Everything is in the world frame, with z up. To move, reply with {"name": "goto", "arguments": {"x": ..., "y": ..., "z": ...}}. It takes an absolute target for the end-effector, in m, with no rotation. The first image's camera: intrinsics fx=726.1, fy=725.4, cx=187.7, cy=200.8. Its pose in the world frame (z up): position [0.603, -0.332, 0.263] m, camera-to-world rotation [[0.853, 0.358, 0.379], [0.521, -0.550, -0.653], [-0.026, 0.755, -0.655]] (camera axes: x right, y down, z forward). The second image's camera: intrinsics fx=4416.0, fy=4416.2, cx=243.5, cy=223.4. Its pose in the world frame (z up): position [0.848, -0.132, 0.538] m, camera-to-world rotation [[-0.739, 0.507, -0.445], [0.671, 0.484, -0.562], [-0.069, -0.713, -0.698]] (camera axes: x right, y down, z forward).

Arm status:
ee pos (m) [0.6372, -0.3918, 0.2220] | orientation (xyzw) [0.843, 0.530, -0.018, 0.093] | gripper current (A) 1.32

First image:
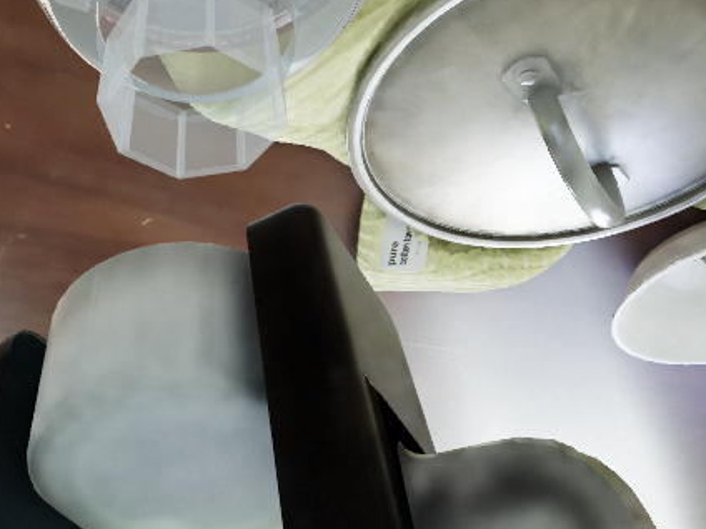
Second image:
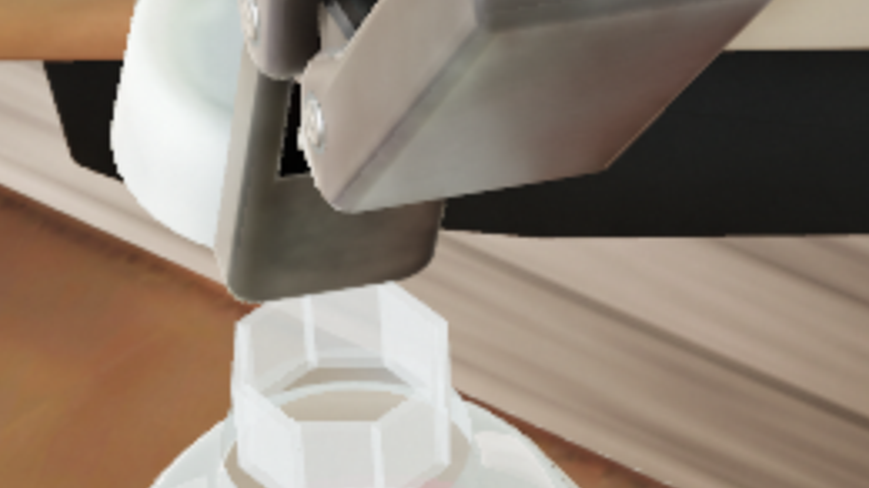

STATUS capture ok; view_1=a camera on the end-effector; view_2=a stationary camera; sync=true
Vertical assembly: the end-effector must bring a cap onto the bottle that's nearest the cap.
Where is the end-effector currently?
[0.6372, -0.3918, 0.2220]
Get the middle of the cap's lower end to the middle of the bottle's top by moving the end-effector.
{"name": "goto", "arguments": {"x": 0.6333, "y": -0.3852, "z": 0.1931}}
